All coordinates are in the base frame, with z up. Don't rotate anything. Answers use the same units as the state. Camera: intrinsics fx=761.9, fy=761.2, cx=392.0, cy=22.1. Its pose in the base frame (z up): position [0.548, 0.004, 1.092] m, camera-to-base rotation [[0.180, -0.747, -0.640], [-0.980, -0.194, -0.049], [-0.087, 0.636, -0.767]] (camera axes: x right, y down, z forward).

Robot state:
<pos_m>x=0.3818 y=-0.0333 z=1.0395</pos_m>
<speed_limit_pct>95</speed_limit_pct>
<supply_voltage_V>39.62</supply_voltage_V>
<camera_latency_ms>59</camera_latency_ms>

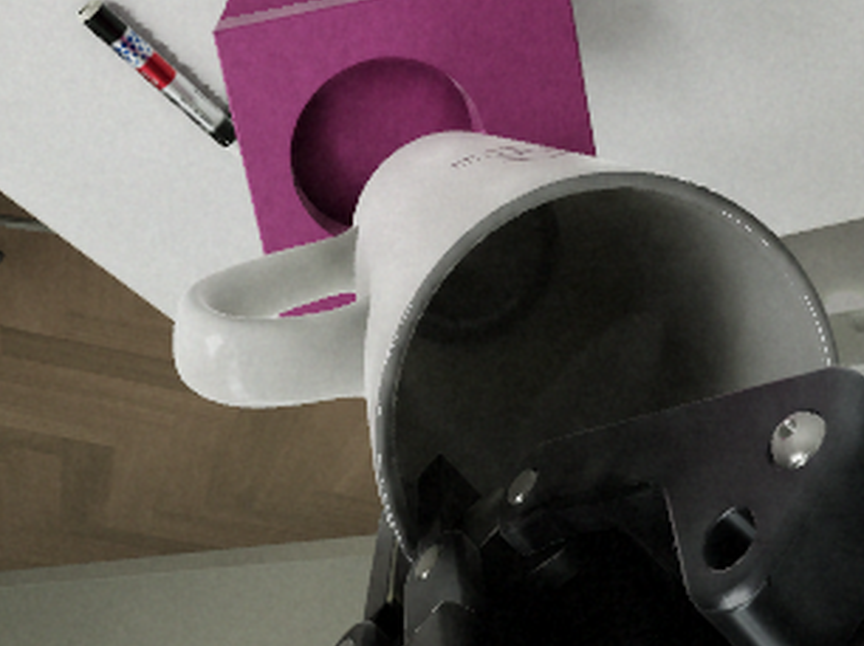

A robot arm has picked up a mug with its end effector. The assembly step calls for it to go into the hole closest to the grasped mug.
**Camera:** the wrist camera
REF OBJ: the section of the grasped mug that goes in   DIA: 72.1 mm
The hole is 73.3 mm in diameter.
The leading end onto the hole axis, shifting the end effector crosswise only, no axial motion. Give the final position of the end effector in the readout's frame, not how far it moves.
x=0.3960 y=-0.0127 z=1.0327
